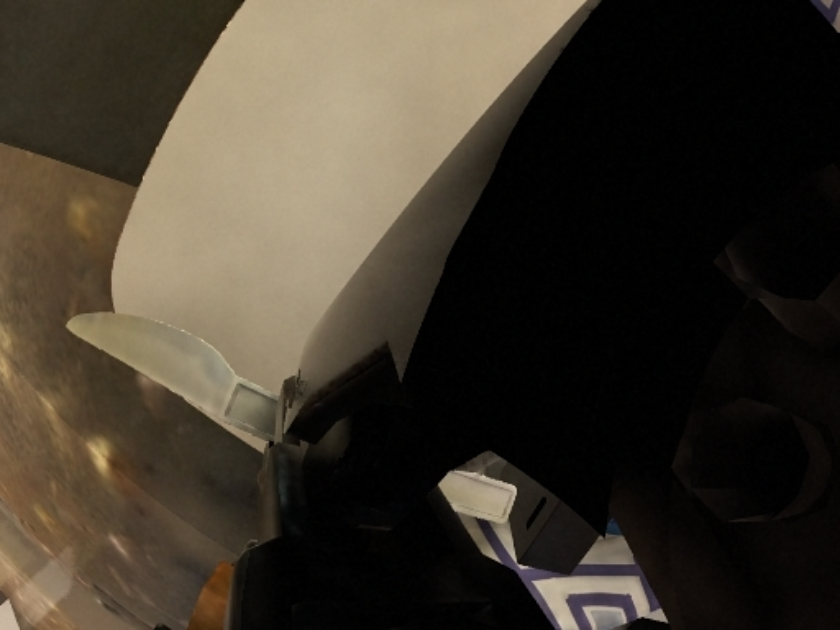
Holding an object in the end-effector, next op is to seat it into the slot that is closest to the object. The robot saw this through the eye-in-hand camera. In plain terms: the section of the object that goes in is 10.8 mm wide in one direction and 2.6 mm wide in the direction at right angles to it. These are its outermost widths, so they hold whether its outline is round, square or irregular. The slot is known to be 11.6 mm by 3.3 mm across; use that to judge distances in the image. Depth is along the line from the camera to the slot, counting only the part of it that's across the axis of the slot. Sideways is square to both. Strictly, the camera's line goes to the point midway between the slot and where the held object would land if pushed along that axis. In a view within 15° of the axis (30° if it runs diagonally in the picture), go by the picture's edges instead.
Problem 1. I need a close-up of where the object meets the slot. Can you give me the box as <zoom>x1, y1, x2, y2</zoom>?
<zoom>410, 400, 590, 580</zoom>
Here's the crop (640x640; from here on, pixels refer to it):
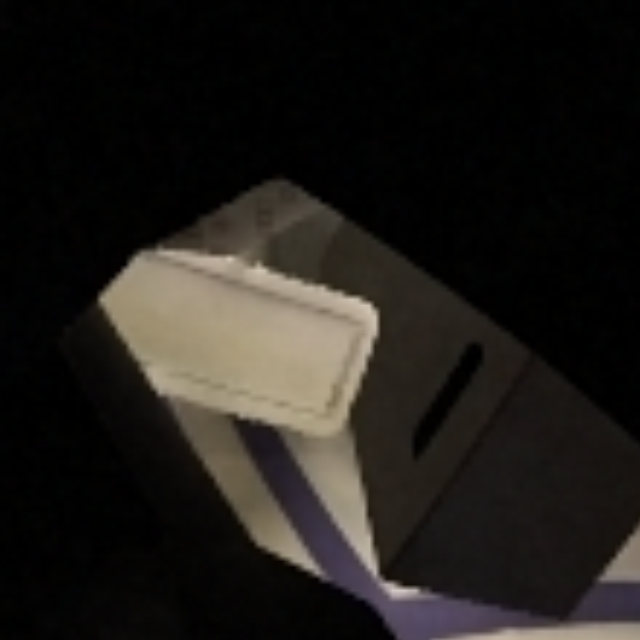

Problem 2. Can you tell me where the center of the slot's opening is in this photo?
[446, 399]

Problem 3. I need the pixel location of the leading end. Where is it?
[357, 373]

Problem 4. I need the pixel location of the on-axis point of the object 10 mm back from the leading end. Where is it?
[232, 336]

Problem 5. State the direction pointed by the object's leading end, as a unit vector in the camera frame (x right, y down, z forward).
[0.93, 0.36, 0.00]

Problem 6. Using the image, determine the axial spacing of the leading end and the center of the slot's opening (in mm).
10.9

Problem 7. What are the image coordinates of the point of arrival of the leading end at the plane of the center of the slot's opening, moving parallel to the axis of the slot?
[484, 409]

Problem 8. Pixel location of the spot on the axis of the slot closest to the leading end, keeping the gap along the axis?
[325, 364]

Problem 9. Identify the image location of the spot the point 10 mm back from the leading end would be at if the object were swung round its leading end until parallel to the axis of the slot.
[233, 335]

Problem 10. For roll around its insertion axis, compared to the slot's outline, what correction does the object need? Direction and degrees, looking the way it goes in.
Clockwise 28°

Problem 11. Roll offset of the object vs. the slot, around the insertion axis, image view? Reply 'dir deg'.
ccw 28

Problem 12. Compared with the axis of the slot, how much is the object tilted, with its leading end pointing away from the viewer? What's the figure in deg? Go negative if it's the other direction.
-1

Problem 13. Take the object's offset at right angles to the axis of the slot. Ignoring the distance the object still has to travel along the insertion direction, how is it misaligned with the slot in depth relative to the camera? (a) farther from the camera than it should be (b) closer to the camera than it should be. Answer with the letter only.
b

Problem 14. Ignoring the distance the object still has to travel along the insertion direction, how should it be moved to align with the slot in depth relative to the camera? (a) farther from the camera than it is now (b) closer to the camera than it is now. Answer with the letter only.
a
